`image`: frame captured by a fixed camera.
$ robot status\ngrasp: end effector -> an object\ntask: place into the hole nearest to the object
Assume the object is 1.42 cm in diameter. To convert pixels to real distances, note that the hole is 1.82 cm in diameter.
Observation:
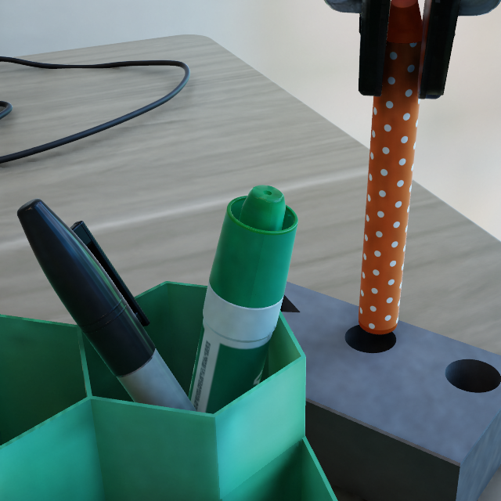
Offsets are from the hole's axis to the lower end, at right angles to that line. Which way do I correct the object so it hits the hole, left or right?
left

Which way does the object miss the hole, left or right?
right

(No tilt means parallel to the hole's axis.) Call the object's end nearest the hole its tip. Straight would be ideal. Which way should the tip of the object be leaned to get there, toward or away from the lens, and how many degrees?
Toward the lens, 4°

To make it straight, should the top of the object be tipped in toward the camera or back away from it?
It should be tipped 4 degrees back away from the camera.

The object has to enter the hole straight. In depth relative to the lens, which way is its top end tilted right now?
Toward the lens

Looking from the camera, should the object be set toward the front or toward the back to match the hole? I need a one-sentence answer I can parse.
It should be set toward the front.

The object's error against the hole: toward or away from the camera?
Away

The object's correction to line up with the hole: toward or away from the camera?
Toward
